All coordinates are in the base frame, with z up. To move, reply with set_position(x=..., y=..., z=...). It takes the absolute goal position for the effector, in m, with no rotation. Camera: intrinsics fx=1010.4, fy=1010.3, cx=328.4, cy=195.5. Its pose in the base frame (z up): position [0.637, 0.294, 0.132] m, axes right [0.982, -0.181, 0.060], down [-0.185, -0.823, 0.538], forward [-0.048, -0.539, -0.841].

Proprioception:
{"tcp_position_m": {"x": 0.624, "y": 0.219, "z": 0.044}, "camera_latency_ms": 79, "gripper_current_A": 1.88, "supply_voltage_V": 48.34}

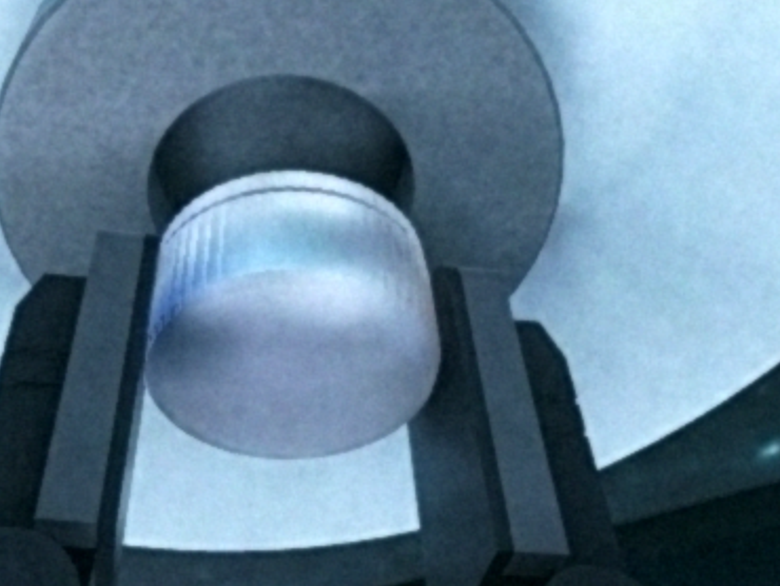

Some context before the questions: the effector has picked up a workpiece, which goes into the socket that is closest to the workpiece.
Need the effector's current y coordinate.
0.219 m

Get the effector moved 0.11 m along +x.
set_position(x=0.734, y=0.219, z=0.044)

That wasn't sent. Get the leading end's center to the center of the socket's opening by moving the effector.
set_position(x=0.623, y=0.220, z=0.029)
